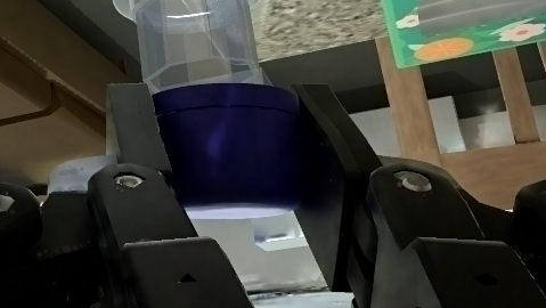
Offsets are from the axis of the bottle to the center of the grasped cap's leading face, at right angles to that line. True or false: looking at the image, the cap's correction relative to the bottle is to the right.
False
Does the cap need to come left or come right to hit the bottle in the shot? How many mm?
Left, 2.8 mm
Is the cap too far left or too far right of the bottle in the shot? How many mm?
Right, 2.8 mm
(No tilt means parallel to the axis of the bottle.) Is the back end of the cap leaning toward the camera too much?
No
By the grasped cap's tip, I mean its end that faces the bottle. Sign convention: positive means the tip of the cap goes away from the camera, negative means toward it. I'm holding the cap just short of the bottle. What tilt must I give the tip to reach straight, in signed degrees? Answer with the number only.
5
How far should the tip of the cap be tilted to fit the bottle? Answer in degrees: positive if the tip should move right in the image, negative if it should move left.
-5°
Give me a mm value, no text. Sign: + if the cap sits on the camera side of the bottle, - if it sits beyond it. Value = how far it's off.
7.3
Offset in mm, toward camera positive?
7.3 mm
